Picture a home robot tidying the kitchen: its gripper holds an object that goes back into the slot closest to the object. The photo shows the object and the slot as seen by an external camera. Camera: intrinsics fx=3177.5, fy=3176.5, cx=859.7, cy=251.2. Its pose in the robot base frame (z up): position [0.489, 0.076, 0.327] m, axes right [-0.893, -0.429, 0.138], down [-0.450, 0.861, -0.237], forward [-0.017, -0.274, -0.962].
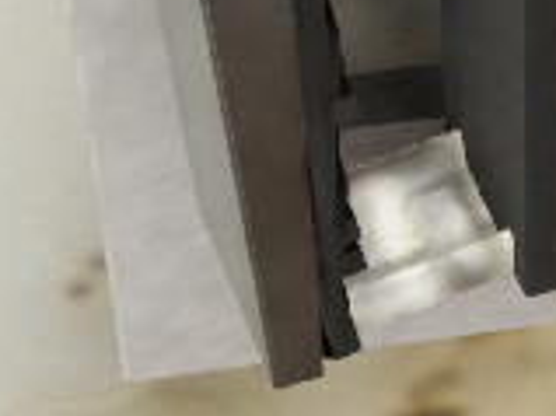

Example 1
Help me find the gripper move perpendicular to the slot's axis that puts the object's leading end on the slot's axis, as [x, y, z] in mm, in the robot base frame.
[0.1, 0.0, 0.1]
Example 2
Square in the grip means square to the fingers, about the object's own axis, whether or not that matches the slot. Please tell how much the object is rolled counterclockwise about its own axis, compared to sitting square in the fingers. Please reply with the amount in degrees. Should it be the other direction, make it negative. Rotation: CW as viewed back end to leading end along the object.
8
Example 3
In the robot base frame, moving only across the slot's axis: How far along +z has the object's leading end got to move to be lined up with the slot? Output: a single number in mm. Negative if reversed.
0
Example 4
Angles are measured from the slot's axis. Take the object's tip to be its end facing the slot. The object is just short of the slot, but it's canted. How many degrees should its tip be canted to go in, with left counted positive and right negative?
-10°
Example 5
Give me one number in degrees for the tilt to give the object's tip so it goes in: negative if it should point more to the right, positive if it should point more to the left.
-10°
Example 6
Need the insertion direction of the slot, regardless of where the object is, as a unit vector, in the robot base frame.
[0.54, -0.71, -0.44]
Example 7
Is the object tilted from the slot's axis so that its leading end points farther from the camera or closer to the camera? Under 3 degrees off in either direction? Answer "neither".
neither
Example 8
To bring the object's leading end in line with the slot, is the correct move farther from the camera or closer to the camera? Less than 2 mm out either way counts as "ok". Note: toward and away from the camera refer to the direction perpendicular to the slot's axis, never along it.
ok
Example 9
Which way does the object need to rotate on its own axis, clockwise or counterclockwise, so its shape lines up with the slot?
Clockwise
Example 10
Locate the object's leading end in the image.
[376, 174]
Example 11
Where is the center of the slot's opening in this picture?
[360, 100]
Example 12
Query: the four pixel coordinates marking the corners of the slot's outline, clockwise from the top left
[248, 86], [468, 60], [469, 114], [253, 140]
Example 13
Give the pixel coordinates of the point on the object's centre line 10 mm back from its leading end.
[418, 263]
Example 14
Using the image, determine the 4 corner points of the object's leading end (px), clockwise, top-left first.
[275, 191], [465, 120], [474, 157], [287, 228]
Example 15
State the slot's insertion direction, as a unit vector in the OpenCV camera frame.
[-0.24, -0.75, 0.61]
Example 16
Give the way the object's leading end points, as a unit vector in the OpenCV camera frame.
[-0.41, -0.70, 0.58]
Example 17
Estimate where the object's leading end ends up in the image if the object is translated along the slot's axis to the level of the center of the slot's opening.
[361, 101]
